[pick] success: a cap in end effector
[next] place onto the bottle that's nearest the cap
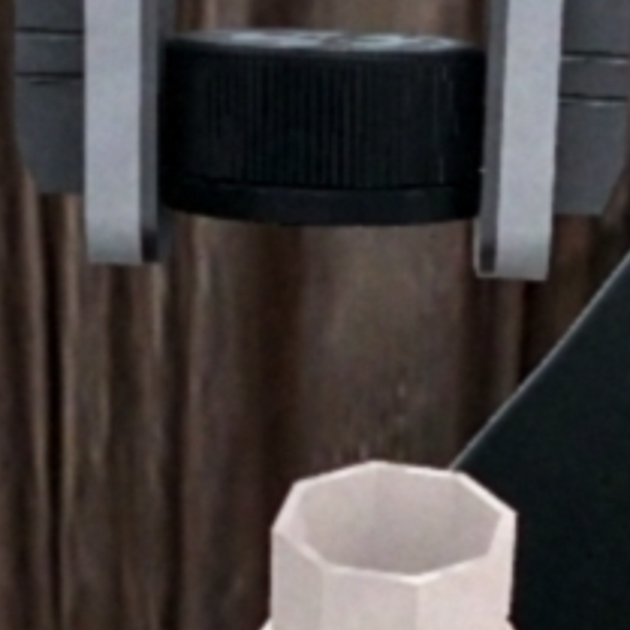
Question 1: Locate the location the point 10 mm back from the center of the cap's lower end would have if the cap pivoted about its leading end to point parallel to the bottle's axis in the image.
[325, 109]
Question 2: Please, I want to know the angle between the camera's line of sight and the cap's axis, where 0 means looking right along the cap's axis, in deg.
83
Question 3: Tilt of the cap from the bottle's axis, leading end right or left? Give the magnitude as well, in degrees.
0 degrees
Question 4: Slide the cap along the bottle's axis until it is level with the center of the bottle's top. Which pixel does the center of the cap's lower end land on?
[318, 515]
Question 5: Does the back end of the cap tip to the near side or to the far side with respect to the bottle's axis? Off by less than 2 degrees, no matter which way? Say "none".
far side
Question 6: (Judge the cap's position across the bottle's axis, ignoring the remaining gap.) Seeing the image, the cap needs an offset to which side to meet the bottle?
The right
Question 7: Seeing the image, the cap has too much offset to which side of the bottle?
The left
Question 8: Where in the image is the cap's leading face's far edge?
[326, 186]
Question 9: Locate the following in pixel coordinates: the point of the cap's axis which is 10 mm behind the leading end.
[325, 103]
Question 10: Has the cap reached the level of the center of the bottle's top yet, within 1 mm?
no
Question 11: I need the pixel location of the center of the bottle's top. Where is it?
[396, 519]
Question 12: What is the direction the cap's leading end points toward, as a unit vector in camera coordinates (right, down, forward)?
[-0.04, 0.97, 0.26]
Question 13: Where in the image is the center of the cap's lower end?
[323, 205]
